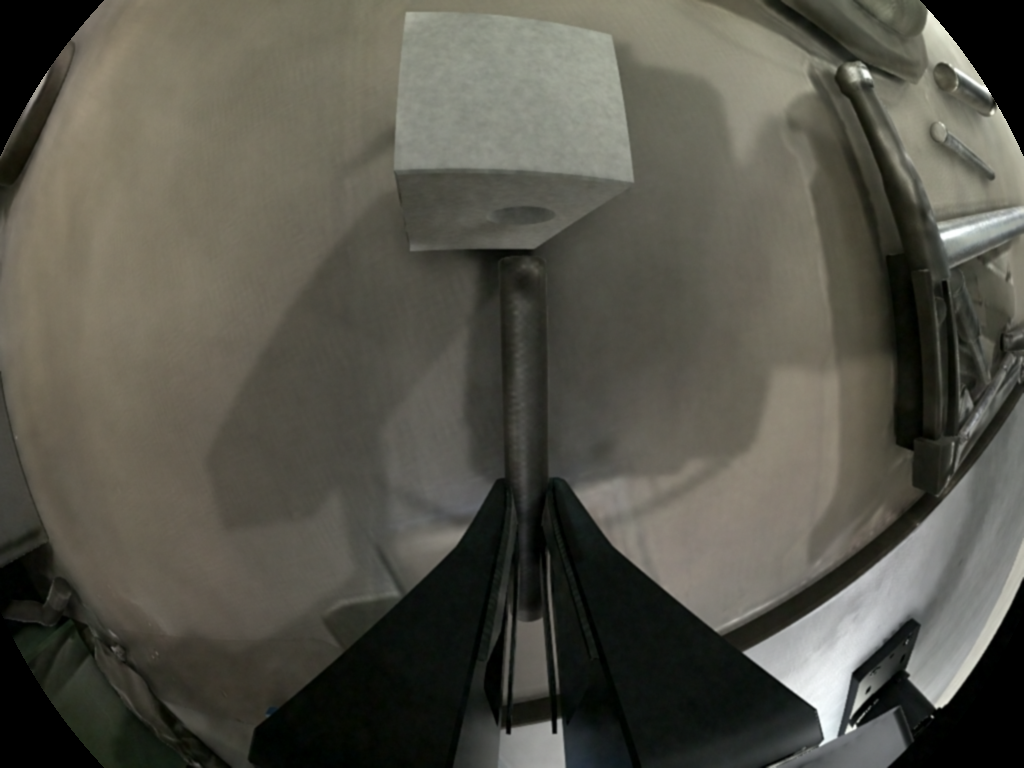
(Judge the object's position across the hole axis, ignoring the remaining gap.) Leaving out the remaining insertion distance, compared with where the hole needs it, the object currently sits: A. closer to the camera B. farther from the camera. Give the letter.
B
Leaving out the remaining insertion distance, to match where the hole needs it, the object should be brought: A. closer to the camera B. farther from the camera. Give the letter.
A
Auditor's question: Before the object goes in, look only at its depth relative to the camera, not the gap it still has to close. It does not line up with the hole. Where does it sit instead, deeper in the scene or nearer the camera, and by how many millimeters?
Deeper in the scene, 4.3 mm
